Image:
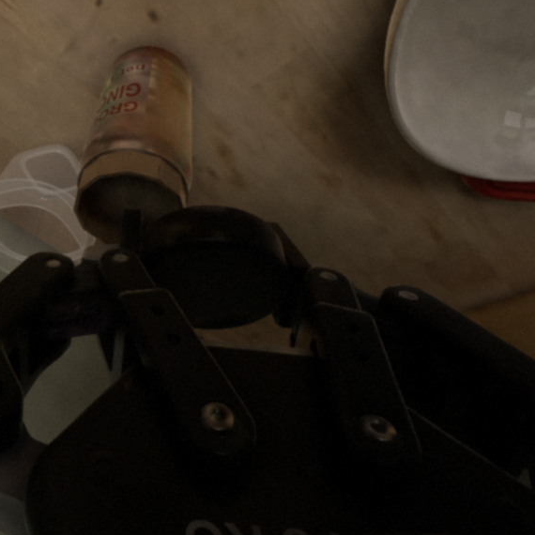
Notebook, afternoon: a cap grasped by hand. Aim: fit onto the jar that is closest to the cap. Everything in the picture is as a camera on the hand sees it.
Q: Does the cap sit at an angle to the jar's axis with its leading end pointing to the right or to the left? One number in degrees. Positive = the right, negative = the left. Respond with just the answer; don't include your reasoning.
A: -1
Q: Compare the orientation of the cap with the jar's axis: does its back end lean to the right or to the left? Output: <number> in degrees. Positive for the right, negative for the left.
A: 1
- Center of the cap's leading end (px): (207, 254)
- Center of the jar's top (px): (129, 213)
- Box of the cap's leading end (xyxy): [137, 204, 282, 294]
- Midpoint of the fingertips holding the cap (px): (195, 235)
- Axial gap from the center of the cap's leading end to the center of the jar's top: 16 mm
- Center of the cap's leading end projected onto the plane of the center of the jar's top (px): (205, 219)
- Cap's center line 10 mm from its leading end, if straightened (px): (208, 278)
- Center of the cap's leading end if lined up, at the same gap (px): (125, 246)
